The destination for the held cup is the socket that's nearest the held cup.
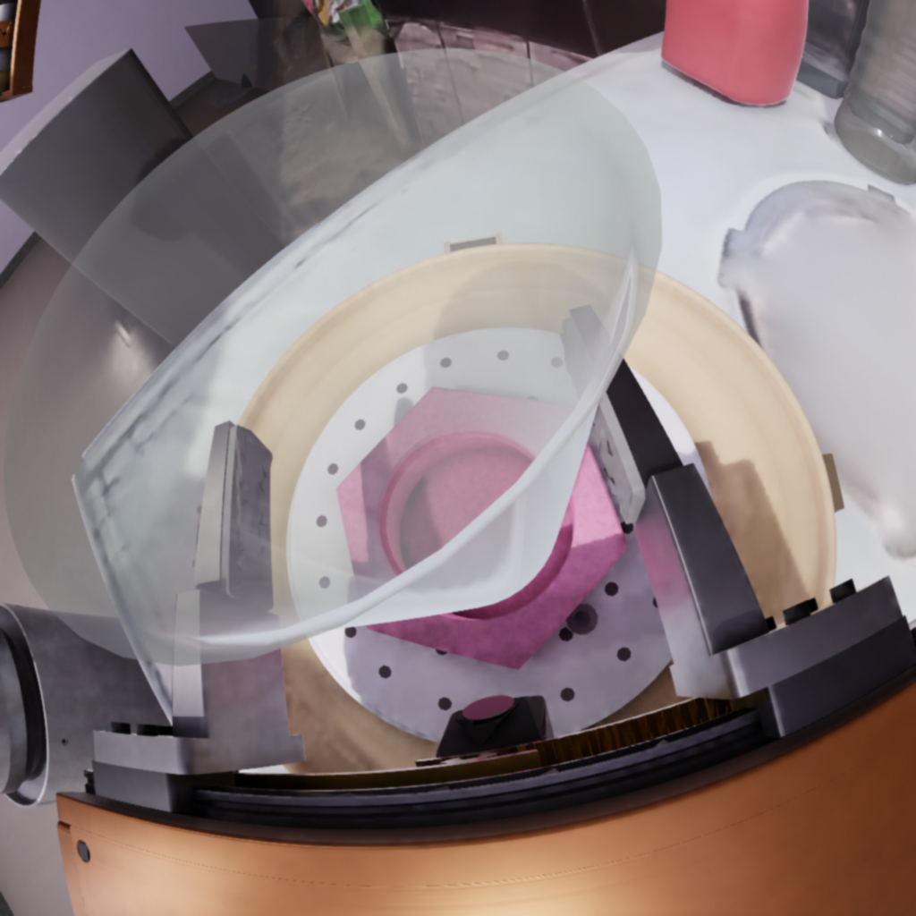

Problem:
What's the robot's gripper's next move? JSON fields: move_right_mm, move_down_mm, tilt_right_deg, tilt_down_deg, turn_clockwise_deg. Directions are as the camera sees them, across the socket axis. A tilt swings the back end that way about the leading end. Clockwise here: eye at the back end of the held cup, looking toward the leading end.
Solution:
{"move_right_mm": 0.5, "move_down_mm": -0.8, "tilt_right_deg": 2, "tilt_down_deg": 3, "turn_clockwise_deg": 0}
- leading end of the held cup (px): (467, 516)
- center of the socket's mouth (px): (471, 517)
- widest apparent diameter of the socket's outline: 202 px
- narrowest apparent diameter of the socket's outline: 194 px
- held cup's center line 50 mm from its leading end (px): (415, 455)
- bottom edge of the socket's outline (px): (472, 620)
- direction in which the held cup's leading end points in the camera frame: [0.23, 0.36, 0.90]
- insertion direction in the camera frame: [0.20, 0.32, 0.93]
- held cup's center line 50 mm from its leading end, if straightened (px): (422, 465)
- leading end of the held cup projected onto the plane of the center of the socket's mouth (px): (470, 519)
